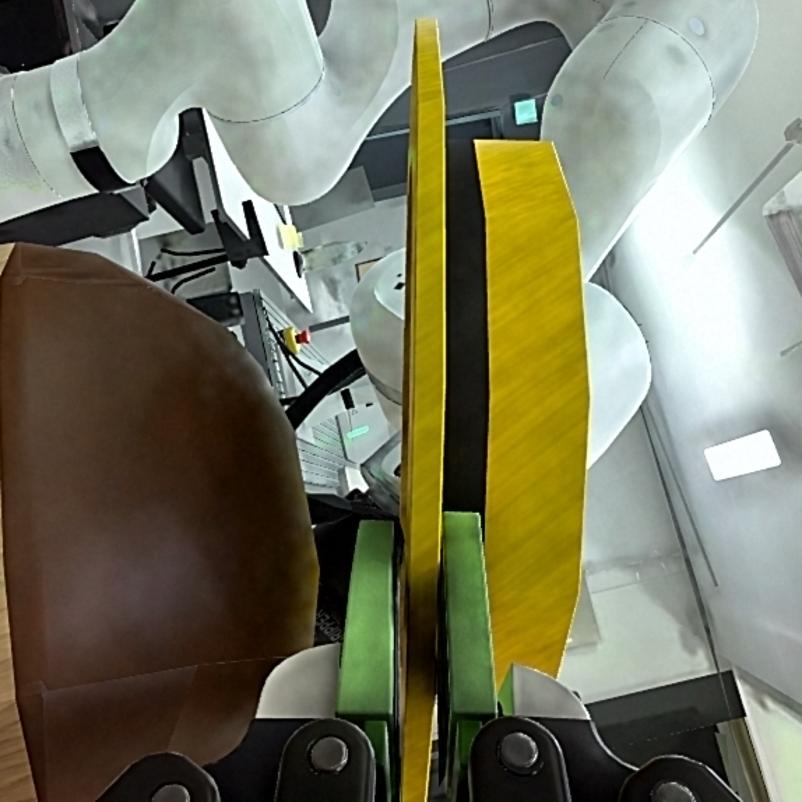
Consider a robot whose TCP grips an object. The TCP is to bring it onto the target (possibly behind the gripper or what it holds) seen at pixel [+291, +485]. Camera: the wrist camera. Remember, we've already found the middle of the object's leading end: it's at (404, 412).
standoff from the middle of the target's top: 33 mm
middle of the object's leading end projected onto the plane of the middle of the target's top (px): (292, 442)
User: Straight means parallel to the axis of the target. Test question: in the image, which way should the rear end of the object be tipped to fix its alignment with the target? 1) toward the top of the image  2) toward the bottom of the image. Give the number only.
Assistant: 1
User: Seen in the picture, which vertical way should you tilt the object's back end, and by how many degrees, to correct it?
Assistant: Up, 16°
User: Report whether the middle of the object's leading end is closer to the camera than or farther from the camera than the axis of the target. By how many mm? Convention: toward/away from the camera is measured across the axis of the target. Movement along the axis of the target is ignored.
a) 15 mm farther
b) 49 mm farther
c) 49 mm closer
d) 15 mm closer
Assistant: a
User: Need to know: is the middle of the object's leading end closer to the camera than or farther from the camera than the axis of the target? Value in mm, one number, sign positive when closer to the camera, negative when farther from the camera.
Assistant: -15
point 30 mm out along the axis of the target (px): (401, 456)
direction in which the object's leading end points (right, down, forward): [-1.00, -0.02, 0.01]
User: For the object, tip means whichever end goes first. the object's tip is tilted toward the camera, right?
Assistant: yes
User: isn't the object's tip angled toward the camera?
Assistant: yes
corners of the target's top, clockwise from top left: (254, 377), (294, 420), (325, 585), (286, 569)
